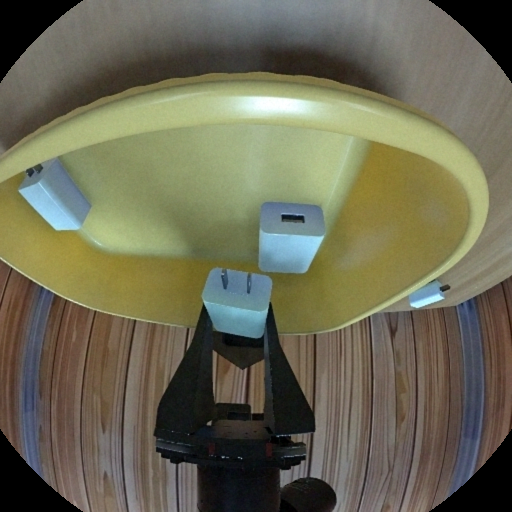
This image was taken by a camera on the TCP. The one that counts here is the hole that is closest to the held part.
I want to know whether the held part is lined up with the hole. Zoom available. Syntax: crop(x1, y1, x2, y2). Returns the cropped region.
crop(170, 230, 310, 370)
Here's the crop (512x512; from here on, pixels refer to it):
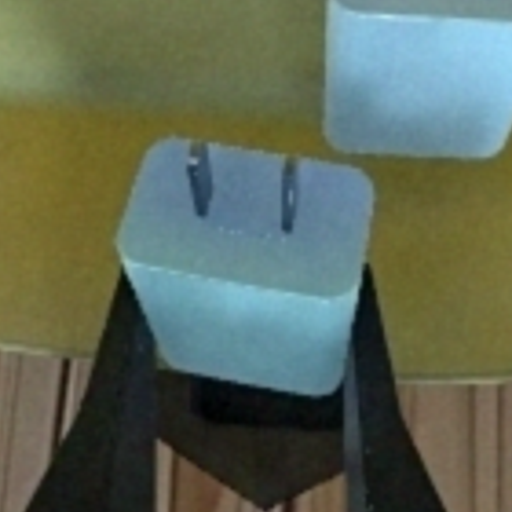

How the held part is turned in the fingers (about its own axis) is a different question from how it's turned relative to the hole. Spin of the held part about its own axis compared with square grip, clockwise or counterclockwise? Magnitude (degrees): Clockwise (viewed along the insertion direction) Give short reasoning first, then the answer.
Across its leading end, its midline runs from (171, 313) to (346, 346)
Square in the fingers, that would run from (168, 327) to (348, 331)
So it's rolled about 10° clockwise
=> clockwise, 10 degrees

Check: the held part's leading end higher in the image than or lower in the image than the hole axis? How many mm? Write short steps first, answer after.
Leading end at (257, 330), hole at (273, 372)
Gap along the axis ≈ 44.7 mm
Pushed straight in, it lands at (269, 363)
Its miss has a component of 8.8 px up in the image
Scale that way ≈ 3.84 px/mm
Offset = 8.8 / 3.84 = 2.3 mm
=> higher, 2.3 mm

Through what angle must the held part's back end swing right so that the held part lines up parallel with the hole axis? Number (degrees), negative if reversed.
-1

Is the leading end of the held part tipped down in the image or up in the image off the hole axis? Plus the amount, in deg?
down, 10 degrees

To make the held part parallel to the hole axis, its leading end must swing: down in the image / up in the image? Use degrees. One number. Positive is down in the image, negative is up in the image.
-10

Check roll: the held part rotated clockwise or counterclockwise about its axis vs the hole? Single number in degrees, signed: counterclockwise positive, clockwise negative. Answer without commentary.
-7

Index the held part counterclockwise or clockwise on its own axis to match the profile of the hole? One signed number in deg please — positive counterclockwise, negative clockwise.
7
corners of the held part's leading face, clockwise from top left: (185, 264), (355, 294), (337, 400), (156, 365)
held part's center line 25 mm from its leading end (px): (252, 278)
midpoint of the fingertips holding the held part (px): (252, 292)
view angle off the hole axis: 8 degrees
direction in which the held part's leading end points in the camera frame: [-0.03, 0.62, 0.78]
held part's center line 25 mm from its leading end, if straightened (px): (248, 303)
